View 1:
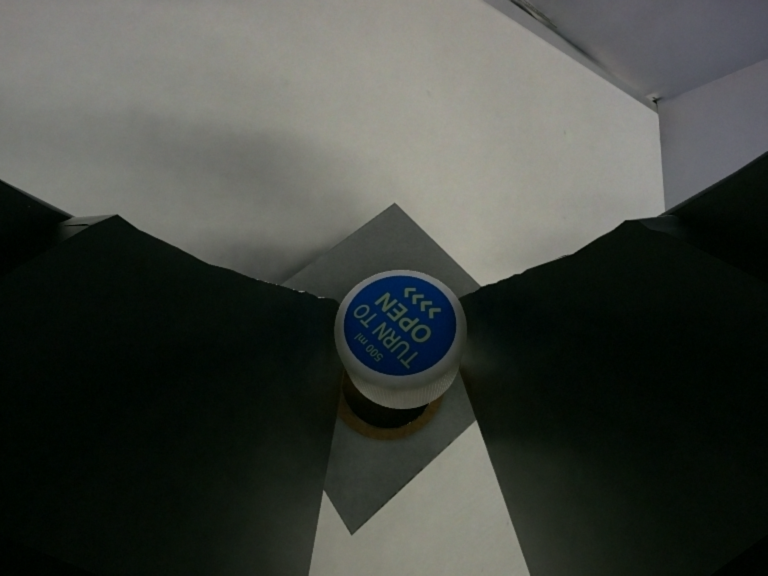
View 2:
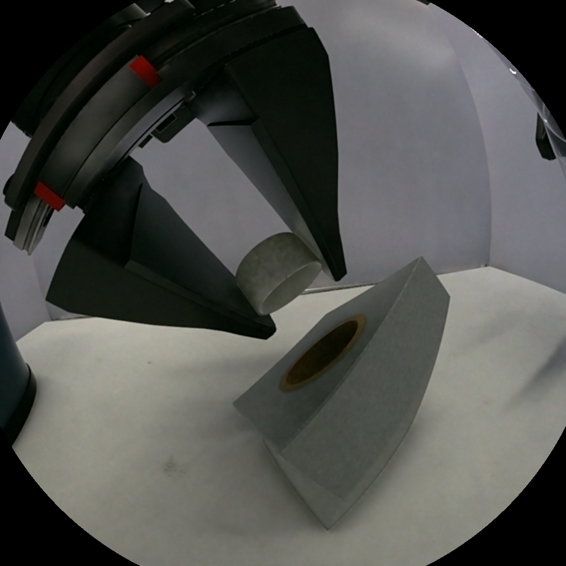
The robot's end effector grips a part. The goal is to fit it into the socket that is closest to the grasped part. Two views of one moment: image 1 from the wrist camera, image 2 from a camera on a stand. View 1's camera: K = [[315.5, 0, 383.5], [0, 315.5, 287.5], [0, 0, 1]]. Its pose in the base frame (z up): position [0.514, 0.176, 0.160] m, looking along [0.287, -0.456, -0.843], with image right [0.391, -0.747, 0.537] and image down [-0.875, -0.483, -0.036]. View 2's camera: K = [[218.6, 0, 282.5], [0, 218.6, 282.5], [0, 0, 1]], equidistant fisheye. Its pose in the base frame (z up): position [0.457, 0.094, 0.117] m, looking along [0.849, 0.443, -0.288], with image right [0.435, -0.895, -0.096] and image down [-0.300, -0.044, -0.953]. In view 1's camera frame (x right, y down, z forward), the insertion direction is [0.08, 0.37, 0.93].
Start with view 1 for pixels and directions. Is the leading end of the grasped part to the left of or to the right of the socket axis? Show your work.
Leading end at [401, 349], socket at [385, 374]
Gap along the axis ≈ 23.8 mm
Pushed straight in, it lands at [403, 362]
Its miss has a component of 18.5 px to the right
Scale that way ≈ 3.02 px/mm
Offset = 18.5 / 3.02 = 6.1 mm
Answer: right

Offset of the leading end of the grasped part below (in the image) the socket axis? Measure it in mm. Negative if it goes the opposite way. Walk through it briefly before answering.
Leading end at [401, 349], socket at [385, 374]
Gap along the axis ≈ 23.8 mm
Pushed straight in, it lands at [403, 362]
Its miss has a component of 11.4 px toward the top of the picture
Scale that way ≈ 3.09 px/mm
Offset = 11.4 / 3.09 = 3.7 mm
Answer: -3.7

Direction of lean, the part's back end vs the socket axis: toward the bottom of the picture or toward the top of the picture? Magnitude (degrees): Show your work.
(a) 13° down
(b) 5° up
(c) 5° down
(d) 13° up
Leading end at [401, 349]
10 mm back along its center line: [400, 332]
If it were straight, that would be at [400, 341]
The difference has a component of 9.2 px toward the top of the picture
At about 4.2 px/mm, that's 9.2 / 4.2 = 2.2 mm
Its back end leans asin(2.2 / 10) = 13° that way, so its leading end points toward the bottom of the picture
Answer: d
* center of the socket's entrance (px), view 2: [321, 351]
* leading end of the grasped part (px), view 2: [291, 289]
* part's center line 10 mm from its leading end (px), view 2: [275, 270]
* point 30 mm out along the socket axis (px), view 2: [266, 288]
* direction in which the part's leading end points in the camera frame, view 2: [0.60, 0.74, -0.31]
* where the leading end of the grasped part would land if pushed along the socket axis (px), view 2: [333, 338]
